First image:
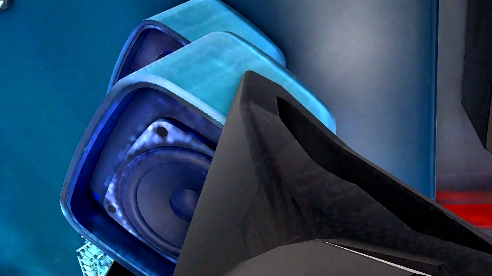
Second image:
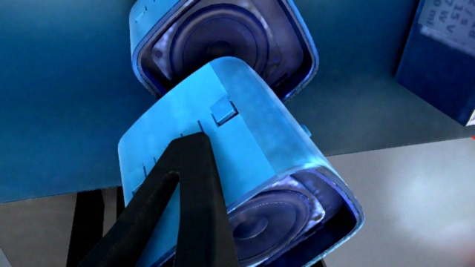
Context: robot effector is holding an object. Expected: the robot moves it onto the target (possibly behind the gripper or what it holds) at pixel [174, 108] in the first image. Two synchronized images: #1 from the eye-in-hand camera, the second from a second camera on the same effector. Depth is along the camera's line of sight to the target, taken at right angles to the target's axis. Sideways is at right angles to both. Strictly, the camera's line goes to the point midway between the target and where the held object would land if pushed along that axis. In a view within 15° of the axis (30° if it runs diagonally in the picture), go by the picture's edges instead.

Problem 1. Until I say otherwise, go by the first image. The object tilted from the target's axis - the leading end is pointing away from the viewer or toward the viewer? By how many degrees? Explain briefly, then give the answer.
If it were straight, the object would be seen about 37° from end-on
It's seen about 30° from end-on
Its tail end leans 37 - 30 = 7° toward the viewer, so its leading end points away from the viewer
So: Away, 7 deg
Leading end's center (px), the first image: [237, 128]
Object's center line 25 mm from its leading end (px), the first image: [221, 154]
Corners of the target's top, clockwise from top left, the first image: [142, 2], [272, 109], [199, 187], [96, 110]
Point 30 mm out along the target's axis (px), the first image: [142, 139]
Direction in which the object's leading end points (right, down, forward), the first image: [0.24, -0.45, 0.86]
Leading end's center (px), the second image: [213, 137]
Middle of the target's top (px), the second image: [234, 66]
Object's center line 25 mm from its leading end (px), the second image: [229, 173]
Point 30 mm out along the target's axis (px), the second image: [256, 97]
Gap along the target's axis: 6.5 mm
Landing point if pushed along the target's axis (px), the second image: [210, 130]
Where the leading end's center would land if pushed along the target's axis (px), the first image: [241, 121]
